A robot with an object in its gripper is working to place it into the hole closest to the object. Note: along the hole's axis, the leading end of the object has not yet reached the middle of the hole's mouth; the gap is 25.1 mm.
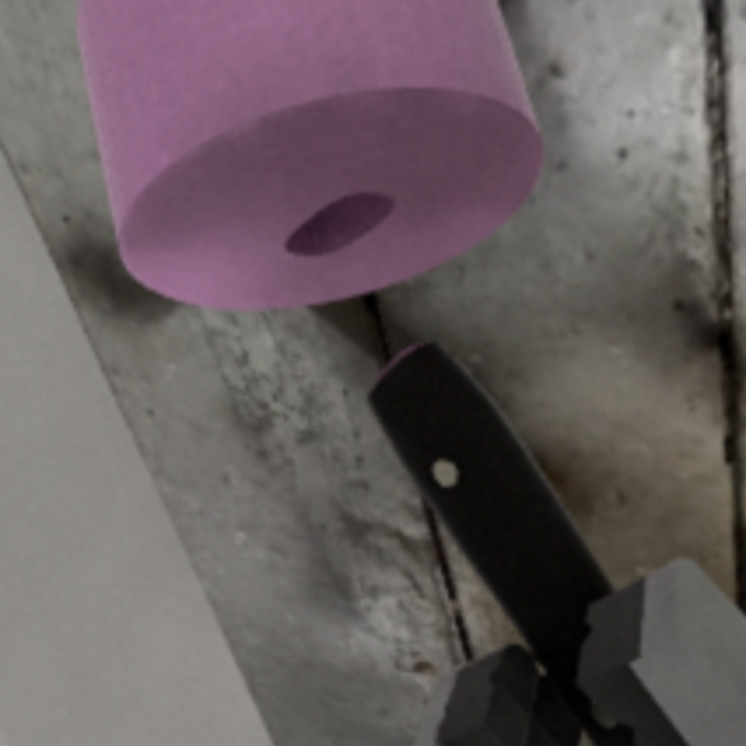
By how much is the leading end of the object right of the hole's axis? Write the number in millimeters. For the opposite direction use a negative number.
3.8

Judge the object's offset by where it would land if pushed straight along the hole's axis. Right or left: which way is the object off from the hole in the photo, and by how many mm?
Right, 3.8 mm

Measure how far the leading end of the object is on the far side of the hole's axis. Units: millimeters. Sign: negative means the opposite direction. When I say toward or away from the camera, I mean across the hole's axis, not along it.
-0.7

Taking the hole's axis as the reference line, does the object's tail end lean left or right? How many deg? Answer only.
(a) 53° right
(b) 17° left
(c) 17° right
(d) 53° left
c

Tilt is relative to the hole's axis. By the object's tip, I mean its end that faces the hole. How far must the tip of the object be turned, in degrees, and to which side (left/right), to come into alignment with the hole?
17 degrees, right

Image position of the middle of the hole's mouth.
(338, 226)

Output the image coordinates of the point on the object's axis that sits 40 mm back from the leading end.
(539, 578)

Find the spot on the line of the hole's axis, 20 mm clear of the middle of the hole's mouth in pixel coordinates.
(367, 337)

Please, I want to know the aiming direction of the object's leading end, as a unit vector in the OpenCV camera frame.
[-0.53, -0.83, 0.19]

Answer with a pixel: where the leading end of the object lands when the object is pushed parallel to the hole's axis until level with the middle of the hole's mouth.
(360, 218)

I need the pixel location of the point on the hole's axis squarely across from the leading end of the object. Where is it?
(375, 367)

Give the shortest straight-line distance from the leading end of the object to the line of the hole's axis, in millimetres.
3.9 mm
